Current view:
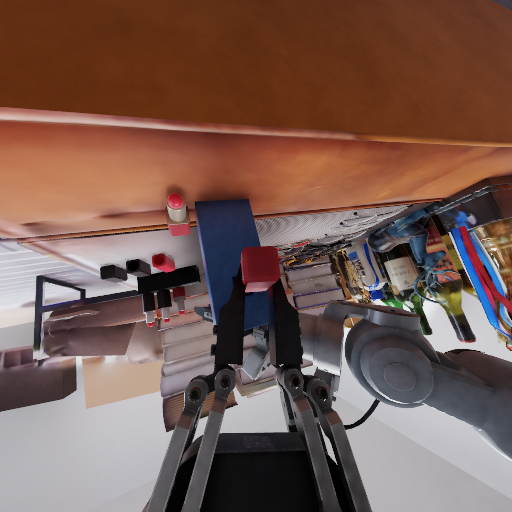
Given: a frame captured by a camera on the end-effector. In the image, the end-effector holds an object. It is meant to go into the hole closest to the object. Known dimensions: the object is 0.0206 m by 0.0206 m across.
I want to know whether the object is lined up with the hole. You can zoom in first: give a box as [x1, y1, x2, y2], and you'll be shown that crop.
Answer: [200, 230, 300, 330]
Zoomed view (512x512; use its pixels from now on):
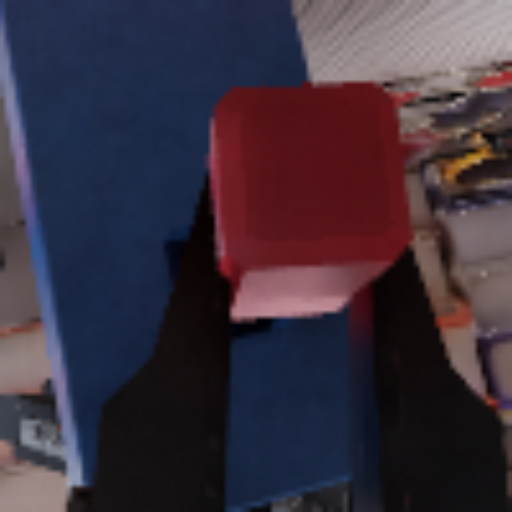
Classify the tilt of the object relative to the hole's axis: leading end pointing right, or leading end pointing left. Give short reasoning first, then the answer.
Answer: Leading end at (276, 248)
30 mm back along its center line: (297, 202)
If it were straight, that would be at (342, 203)
The difference has a component of 43.2 px left
At about 7.66 px/mm, that's 43.2 / 7.66 = 5.6 mm
Its back end leans asin(5.6 / 30) = 11° that way, so its leading end points right
So: Right
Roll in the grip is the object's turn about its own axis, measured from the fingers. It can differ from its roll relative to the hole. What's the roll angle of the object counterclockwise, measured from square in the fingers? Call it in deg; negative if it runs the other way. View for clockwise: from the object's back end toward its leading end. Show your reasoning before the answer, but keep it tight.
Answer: Across its leading end, its midline runs from (208, 252) to (342, 243)
Square in the fingers, that would run from (208, 245) to (342, 251)
So it's rolled about 7° counterclockwise
So: 7
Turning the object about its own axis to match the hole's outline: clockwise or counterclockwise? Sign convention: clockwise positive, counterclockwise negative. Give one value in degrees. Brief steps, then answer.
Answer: Across its leading end, its midline runs from (208, 252) to (342, 243)
Matched to the hole, that would run from (210, 263) to (340, 233)
So it's rolled about 9° clockwise
So: -9
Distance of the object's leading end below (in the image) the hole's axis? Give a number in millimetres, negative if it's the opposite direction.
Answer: 0.0
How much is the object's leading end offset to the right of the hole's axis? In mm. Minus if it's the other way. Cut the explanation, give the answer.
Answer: 0.5
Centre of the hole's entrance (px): (230, 277)
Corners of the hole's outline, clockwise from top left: (160, 230), (272, 210), (298, 323), (185, 349)
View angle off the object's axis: 12 degrees
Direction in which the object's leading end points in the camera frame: [-0.10, 0.30, 0.95]
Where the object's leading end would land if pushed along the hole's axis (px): (232, 277)
